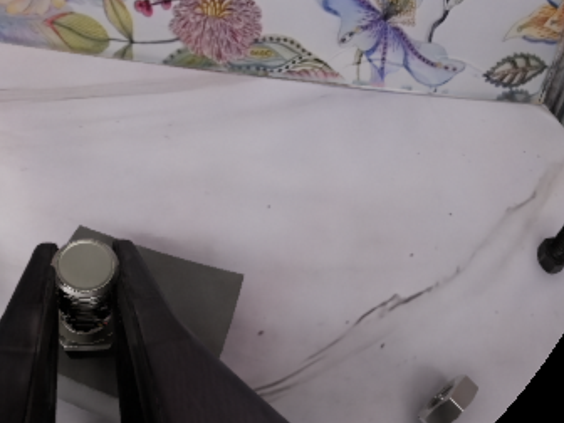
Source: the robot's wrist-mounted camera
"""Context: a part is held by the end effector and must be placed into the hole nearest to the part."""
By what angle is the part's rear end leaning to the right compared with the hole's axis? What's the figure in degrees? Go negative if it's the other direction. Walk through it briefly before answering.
Lower end at x=85, y=318
50 mm back along its center line: x=85, y=265
If it were straight, that would be at x=81, y=229
The difference has a component of 3.1 px to the right
At about 4.43 px/mm, that's 3.1 / 4.43 = 0.7 mm
Its rear end leans asin(0.7 / 50) = 1° that way, so its lower end points to the left
=> 1
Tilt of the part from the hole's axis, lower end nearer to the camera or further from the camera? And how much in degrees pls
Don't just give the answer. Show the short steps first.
Lower end at x=85, y=318
50 mm back along its center line: x=85, y=265
If it were straight, that would be at x=81, y=229
The difference has a component of 33.1 px nearer to the camera
At about 3.43 px/mm, that's 33.1 / 3.43 = 9.7 mm
Its rear end leans asin(9.7 / 50) = 11° that way, so its lower end points further from the camera
=> 11° further
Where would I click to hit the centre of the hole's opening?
x=92, y=323
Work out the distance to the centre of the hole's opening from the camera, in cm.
14.4 cm
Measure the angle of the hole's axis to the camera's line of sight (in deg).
25
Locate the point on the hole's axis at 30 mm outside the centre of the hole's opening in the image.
x=92, y=280
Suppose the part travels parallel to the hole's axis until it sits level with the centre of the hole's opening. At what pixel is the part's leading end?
x=85, y=323
